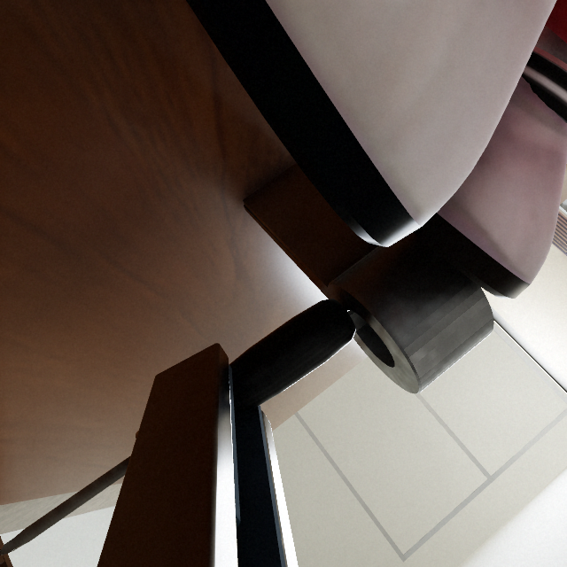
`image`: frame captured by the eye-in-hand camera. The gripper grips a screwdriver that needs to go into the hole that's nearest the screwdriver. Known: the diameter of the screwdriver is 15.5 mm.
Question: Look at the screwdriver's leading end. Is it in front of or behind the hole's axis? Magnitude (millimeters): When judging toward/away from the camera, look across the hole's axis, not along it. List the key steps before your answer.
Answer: Leading end at (346, 313), hole at (370, 338)
Gap along the axis ≈ 0.2 mm
Pushed straight in, it lands at (347, 312)
Its miss has a component of 1.4 px away from the viewer
Scale that way ≈ 0.77 px/mm
Offset = 1.4 / 0.77 = 1.8 mm
So: behind, 1.8 mm

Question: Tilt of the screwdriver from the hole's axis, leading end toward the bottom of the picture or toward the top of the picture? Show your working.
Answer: Leading end at (346, 313)
50 mm back along its center line: (199, 415)
If it were straight, that would be at (205, 422)
The difference has a component of 8.9 px toward the top of the picture
At about 3.7 px/mm, that's 8.9 / 3.7 = 2.4 mm
Its rear end leans asin(2.4 / 50) = 3° that way, so its leading end points toward the bottom of the picture
So: down
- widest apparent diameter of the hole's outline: 73 px
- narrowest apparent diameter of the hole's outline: 16 px
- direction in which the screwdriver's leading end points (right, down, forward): [0.82, -0.54, 0.16]
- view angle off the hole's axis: 77°
